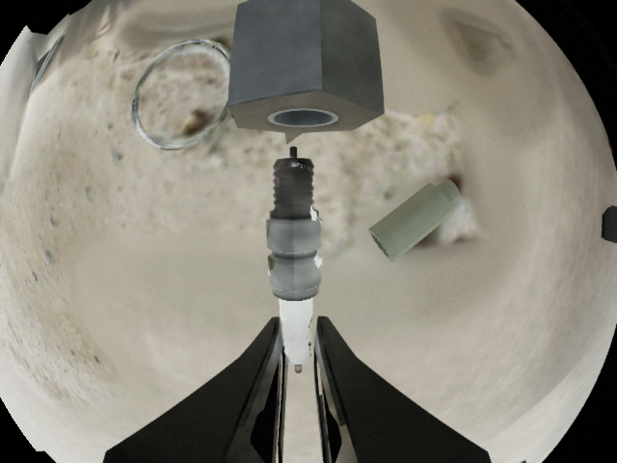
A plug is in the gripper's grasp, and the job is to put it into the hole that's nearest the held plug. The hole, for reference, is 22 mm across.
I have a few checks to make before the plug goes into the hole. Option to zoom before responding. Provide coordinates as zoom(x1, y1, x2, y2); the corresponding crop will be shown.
zoom(120, 40, 500, 420)
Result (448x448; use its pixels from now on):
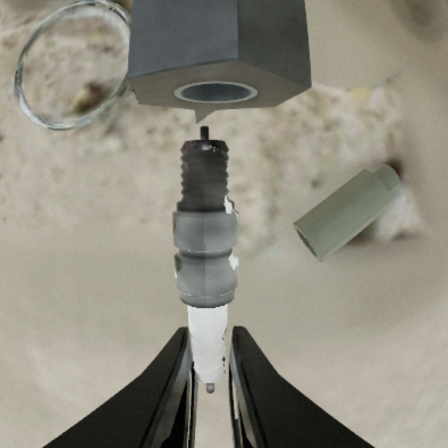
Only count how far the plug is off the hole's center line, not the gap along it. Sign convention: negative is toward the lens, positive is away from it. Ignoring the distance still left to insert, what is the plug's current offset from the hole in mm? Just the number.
-11.8
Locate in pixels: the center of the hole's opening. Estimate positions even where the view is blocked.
(215, 93)
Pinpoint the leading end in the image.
(204, 125)
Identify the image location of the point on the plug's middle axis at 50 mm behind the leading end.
(207, 299)
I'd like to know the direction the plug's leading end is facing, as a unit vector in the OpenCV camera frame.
[0.00, -0.98, -0.20]
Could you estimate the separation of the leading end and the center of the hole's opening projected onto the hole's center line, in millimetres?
12.1 mm
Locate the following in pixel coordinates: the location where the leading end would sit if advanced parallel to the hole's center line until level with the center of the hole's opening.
(204, 82)
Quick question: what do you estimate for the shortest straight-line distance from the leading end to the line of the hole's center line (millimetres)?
12.2 mm
